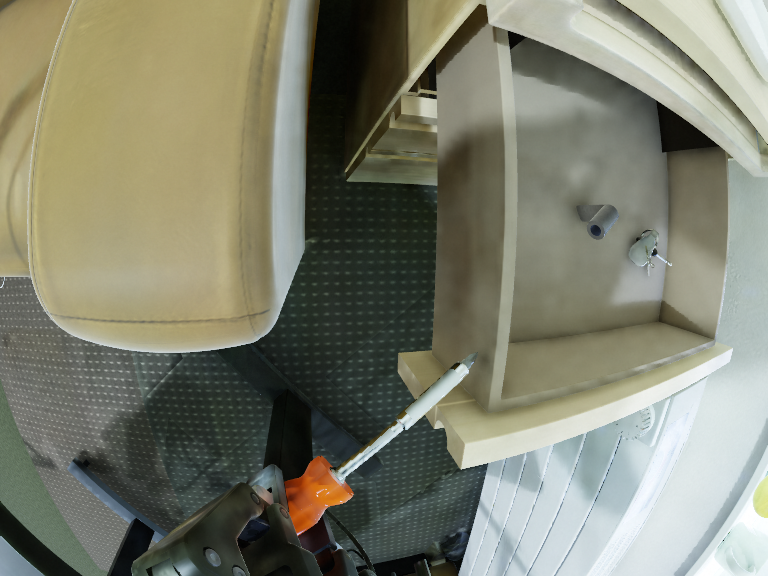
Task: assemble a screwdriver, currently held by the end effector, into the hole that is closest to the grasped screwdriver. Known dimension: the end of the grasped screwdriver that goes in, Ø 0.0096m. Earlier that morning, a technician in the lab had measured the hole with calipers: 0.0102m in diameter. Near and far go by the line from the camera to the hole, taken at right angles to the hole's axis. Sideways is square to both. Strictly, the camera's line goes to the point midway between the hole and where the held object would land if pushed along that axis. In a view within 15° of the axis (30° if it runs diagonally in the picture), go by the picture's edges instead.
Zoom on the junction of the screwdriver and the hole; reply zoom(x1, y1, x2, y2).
zoom(410, 170, 620, 380)
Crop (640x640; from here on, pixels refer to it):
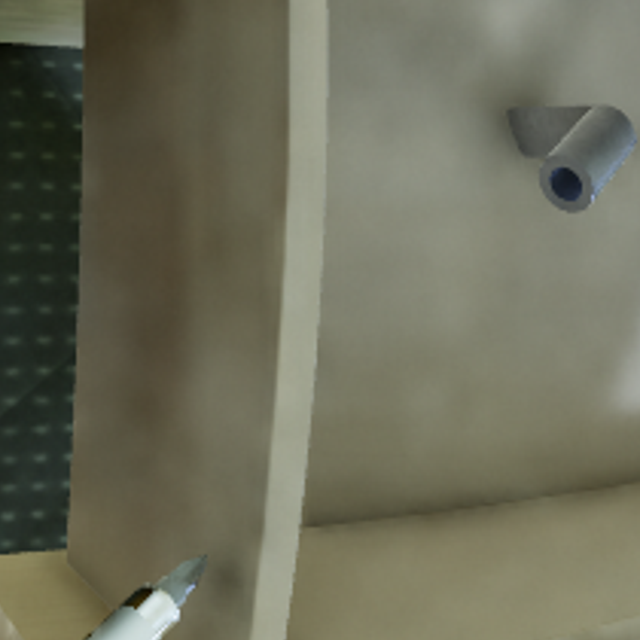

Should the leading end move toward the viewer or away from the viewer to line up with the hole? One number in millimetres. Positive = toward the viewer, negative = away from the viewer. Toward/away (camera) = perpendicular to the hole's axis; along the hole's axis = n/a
+2

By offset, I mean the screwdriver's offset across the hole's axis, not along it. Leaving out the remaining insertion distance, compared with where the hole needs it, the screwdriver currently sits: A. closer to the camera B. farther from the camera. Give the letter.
B
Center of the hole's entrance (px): [565, 184]
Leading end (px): [207, 557]
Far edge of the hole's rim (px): [556, 195]
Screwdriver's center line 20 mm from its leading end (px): [134, 626]
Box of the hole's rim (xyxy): [549, 167, 582, 201]
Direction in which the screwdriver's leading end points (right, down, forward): [0.76, -0.57, 0.31]
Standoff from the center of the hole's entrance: 150 mm
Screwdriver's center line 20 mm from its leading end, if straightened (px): [132, 624]
